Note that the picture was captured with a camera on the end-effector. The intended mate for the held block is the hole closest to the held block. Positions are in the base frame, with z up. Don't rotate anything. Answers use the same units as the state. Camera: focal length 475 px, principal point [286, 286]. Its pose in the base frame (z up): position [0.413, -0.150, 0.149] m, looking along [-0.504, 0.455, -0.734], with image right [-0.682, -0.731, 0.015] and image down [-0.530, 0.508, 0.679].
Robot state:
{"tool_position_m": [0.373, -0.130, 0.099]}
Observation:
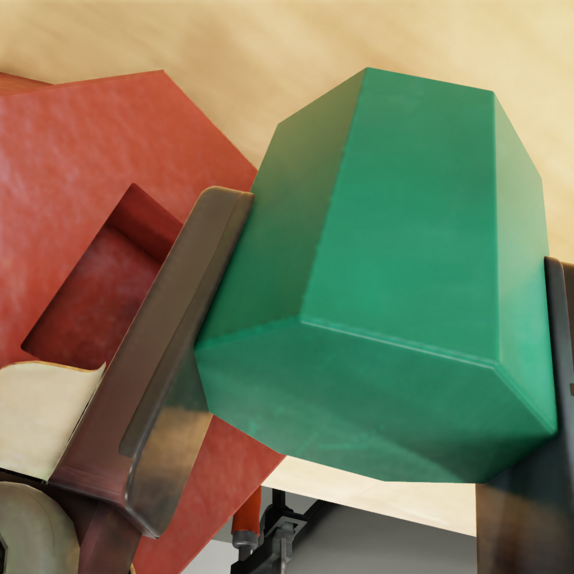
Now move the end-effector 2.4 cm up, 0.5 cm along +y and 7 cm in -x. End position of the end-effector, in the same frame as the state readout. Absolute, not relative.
[0.303, -0.125, 0.123]
